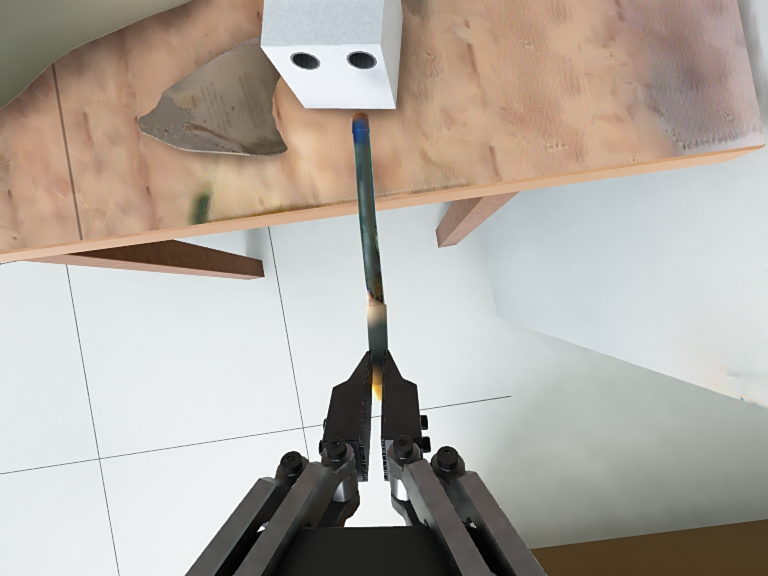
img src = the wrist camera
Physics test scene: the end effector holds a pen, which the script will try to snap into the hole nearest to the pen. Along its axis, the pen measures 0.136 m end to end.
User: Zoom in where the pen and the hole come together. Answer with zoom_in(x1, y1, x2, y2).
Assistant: zoom_in(300, 10, 450, 160)
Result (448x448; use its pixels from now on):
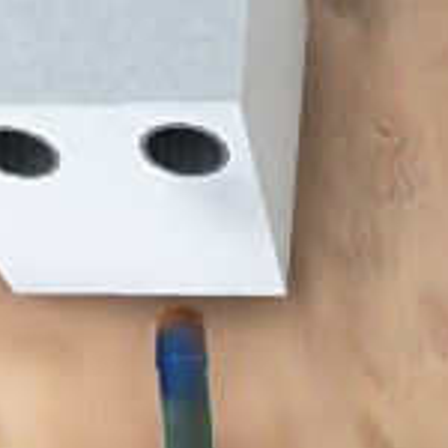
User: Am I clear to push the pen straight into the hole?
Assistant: Not yet. Swing the pen's rear end 9° left, pivoting on its leading end. Shift the pen 0.11 cm left and 0.69 cm to the near side. Then slide it straight in.
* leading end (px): (179, 311)
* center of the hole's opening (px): (184, 151)
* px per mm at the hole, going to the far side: 3.9
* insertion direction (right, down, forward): [0.08, -1.00, 0.01]
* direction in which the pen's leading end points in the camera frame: [-0.07, -1.00, 0.02]
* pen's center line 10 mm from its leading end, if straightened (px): (174, 373)
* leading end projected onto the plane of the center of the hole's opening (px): (189, 177)
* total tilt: 9°
